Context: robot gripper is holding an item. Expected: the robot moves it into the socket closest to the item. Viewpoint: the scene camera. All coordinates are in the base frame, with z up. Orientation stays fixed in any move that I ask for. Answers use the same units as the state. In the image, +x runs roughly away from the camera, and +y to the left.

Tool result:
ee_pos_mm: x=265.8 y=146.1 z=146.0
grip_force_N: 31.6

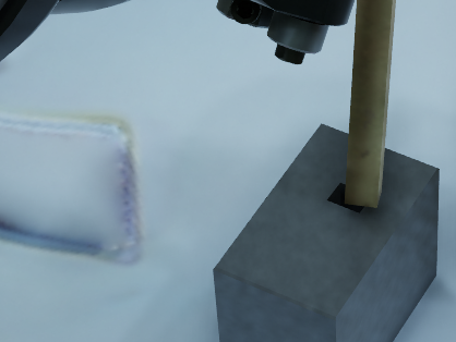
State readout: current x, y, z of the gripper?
x=265.8 y=146.1 z=146.0
